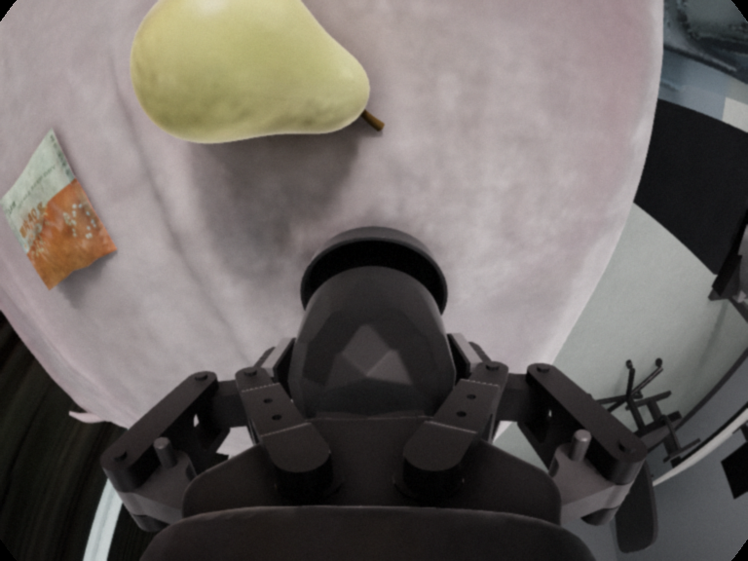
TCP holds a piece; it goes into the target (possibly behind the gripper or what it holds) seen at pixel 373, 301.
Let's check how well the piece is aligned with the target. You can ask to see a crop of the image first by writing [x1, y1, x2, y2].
[150, 180, 530, 560]
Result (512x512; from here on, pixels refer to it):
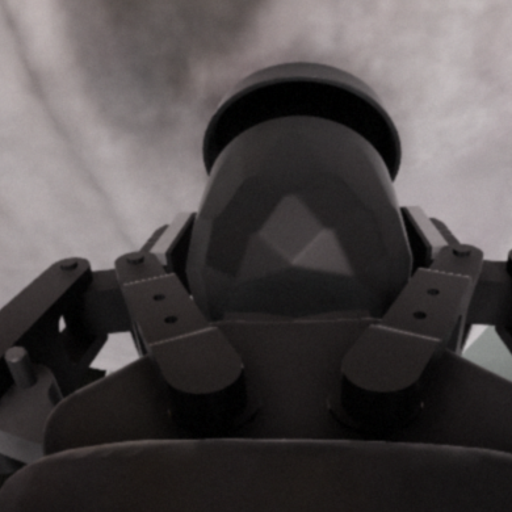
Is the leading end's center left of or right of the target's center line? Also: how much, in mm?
Left, 0.2 mm
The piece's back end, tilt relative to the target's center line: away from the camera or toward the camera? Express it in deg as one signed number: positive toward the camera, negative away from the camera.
15
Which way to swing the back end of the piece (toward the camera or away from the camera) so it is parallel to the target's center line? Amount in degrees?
Away, 15 degrees
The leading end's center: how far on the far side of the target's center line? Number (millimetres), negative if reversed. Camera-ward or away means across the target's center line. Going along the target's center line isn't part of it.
9.0
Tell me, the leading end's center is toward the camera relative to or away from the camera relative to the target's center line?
Away
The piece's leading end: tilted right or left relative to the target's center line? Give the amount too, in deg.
Left, 1 degree
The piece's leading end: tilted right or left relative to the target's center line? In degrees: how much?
Left, 1 degree
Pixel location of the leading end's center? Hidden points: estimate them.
(299, 204)
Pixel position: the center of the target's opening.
(301, 163)
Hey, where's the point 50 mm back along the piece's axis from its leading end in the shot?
(299, 289)
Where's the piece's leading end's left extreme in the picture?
(206, 200)
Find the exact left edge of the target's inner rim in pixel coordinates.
(207, 160)
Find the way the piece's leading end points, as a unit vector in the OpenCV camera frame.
[0.00, -0.38, 0.92]
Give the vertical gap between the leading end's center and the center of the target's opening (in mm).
14.4 mm
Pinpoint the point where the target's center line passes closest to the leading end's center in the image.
(300, 188)
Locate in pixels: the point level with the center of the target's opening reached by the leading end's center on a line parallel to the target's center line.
(300, 179)
